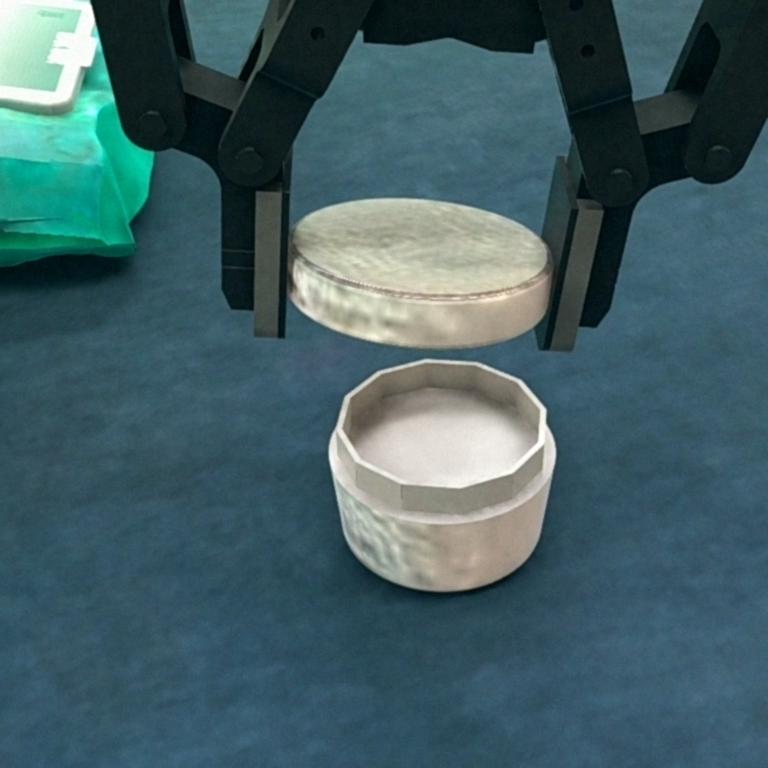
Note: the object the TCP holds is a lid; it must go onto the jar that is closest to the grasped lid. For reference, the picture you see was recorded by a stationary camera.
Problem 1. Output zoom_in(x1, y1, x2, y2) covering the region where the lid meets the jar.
zoom_in(210, 140, 670, 600)
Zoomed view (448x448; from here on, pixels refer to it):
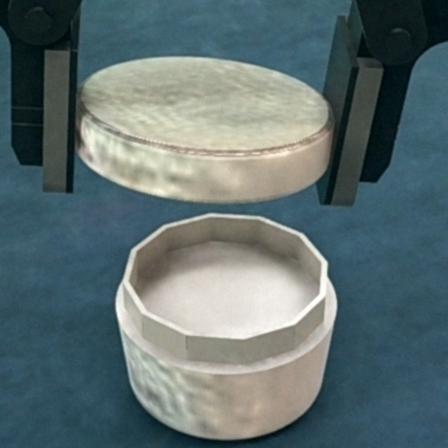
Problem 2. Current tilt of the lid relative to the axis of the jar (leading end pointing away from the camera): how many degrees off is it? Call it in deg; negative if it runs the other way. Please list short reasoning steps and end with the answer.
If it were straight, the lid would be seen about 58° from end-on
It's seen about 66° from end-on
Its tail end leans 66 - 58 = 8° away from the camera, so its leading end points toward the camera
So: -8
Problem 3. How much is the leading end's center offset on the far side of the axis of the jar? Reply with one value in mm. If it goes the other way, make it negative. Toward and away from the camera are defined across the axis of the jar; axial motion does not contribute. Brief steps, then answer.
Leading end at [200, 149], jar at [225, 272]
Gap along the axis ≈ 39.0 mm
Pushed straight on, it lands at [202, 288]
Its miss has a component of 15.8 px toward the camera
Scale that way ≈ 2.56 px/mm
Offset = 15.8 / 2.56 = 6.2 mm
So: -6.2
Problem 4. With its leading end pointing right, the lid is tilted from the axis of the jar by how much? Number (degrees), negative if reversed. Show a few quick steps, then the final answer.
Leading end at [200, 149]
10 mm back along its center line: [204, 106]
If it were straight, that would be at [200, 109]
The difference has a component of 4.3 px right
At about 4.63 px/mm, that's 4.3 / 4.63 = 0.9 mm
Its tail end leans asin(0.9 / 10) = 5° that way, so its leading end points left
So: -5
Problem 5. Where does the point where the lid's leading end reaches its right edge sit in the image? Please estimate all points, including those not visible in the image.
[328, 159]
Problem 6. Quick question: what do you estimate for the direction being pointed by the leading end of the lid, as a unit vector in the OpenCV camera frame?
[-0.07, 0.88, 0.47]
